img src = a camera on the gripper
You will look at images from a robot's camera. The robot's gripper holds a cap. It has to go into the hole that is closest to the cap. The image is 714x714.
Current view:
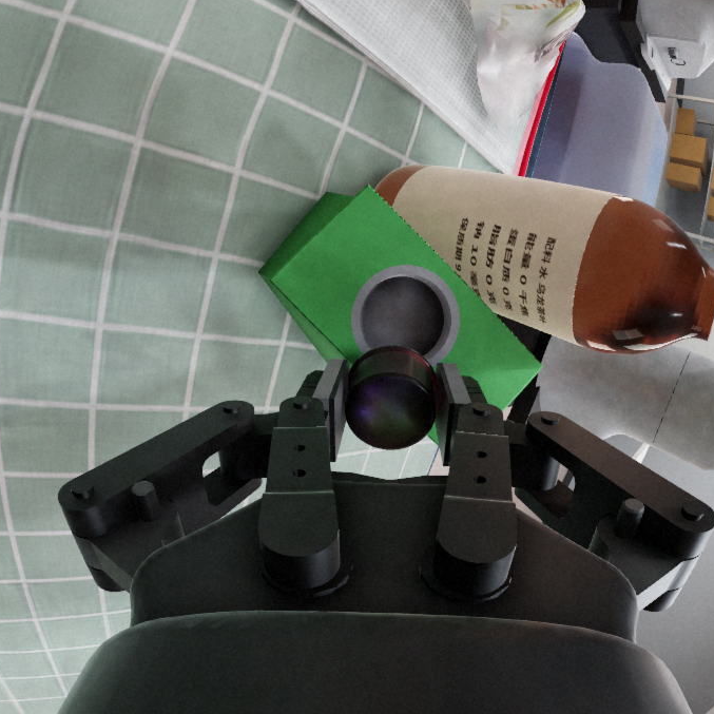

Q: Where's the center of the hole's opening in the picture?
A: [406, 320]
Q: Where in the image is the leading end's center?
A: [392, 385]
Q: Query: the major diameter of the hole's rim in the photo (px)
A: 92
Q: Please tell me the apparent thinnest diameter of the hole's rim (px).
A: 90
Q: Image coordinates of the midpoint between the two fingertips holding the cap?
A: [391, 392]
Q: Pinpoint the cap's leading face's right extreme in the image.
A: [437, 387]
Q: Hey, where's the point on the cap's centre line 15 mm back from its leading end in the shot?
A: [390, 406]
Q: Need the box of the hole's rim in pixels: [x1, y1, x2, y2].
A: [360, 273, 451, 365]
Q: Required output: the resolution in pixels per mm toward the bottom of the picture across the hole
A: 2.6
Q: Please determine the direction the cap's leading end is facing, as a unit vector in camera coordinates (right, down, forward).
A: [0.04, -0.29, 0.96]
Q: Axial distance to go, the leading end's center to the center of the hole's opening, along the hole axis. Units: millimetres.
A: Unclear when looking along the axis: roughly 0 to 16 mm. A side view would settle it.
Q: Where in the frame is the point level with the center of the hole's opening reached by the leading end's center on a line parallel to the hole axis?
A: [390, 383]
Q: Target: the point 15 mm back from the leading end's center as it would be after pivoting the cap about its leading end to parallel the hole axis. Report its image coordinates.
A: [397, 393]
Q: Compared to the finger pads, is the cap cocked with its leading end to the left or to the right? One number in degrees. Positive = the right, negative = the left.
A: 1.1
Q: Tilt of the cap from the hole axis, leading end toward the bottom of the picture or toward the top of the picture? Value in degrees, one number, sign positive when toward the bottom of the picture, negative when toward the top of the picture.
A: -17.9
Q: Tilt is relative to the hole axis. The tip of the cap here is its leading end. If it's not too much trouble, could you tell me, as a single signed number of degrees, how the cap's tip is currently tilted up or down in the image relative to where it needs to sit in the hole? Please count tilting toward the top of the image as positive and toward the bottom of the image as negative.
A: +17.9°
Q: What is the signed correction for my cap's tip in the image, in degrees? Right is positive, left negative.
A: -8.0°
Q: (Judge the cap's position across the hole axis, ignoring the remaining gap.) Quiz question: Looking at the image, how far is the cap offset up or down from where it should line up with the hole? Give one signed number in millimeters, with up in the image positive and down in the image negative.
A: -24.4 mm
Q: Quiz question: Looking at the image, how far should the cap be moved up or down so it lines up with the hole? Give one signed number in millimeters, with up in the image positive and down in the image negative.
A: +24.4 mm
